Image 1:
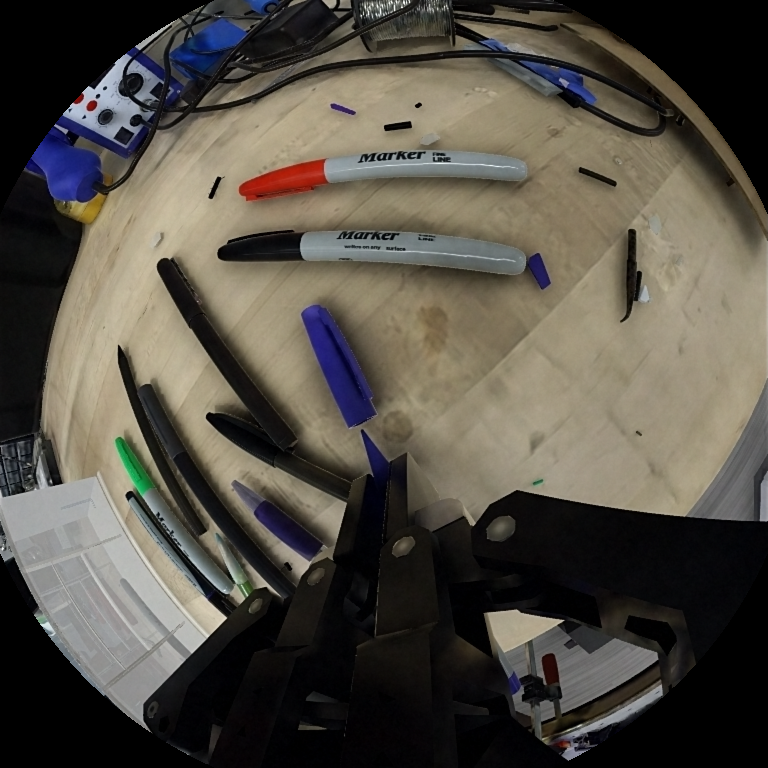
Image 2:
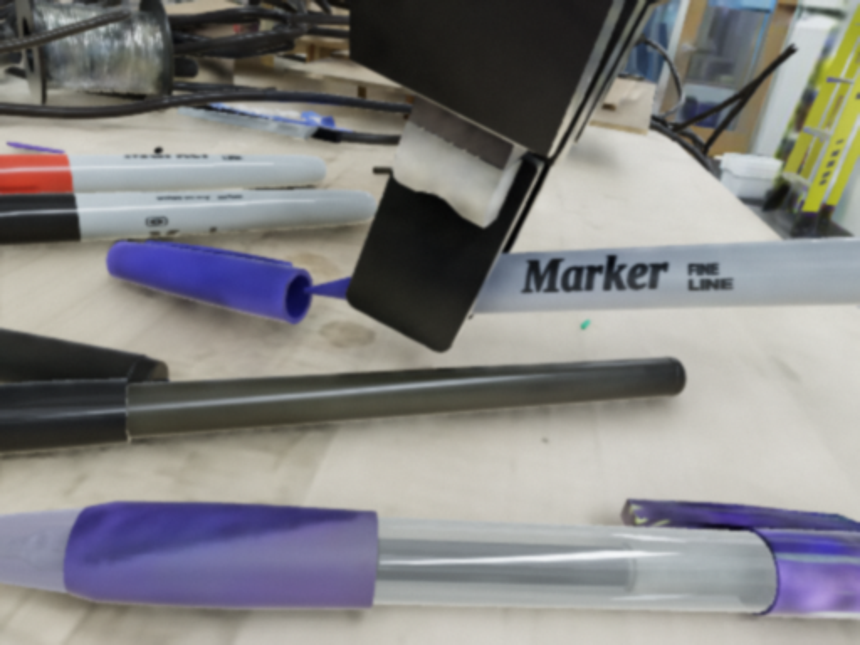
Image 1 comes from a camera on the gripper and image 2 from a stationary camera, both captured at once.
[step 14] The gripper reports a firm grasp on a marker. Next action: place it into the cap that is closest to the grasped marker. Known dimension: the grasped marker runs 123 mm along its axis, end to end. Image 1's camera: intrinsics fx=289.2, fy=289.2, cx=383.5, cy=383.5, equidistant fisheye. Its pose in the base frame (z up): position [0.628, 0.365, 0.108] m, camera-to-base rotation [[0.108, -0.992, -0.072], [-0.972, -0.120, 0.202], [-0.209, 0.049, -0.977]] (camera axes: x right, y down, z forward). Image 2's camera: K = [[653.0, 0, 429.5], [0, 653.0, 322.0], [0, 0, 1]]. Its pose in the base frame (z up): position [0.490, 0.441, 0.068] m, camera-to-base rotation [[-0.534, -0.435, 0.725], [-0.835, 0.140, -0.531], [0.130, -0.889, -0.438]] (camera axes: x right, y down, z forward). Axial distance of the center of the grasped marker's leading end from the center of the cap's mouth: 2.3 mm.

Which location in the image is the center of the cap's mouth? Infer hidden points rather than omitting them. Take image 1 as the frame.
(363, 421)
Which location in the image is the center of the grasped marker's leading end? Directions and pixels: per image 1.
(361, 429)
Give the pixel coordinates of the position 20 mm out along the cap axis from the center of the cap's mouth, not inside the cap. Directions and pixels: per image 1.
(388, 471)
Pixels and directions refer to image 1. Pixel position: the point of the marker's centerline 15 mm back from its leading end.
(380, 467)
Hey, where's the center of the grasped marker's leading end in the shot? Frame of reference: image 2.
(304, 290)
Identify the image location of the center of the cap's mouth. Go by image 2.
(298, 296)
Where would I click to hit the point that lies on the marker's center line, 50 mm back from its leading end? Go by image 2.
(549, 281)
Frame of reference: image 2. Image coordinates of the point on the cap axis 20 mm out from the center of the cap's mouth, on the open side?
(384, 314)
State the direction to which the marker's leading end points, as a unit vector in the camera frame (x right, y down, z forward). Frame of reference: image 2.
[-0.94, 0.02, 0.33]
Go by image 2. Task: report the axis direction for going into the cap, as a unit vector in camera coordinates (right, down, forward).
[-0.92, -0.19, 0.33]
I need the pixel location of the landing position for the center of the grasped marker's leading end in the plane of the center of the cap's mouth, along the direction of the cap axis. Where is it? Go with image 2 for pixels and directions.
(294, 288)
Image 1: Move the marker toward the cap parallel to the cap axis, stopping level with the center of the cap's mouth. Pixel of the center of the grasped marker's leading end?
(358, 423)
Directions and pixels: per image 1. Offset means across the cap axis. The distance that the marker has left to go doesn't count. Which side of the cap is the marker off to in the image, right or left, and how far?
Left, 1.8 mm
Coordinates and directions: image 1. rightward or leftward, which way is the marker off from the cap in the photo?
leftward
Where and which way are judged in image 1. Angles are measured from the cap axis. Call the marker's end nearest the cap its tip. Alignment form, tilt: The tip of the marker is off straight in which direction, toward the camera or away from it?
The tip is off straight by 12° away from the camera.
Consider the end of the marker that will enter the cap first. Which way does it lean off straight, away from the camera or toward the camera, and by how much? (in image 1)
Away from the camera, 12°
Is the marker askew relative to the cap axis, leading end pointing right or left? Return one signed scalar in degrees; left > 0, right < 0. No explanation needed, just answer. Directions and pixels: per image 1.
+1
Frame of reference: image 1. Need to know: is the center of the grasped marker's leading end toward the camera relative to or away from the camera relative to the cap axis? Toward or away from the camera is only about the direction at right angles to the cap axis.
Toward
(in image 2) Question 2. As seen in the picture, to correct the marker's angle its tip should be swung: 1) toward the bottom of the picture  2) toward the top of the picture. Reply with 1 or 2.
2
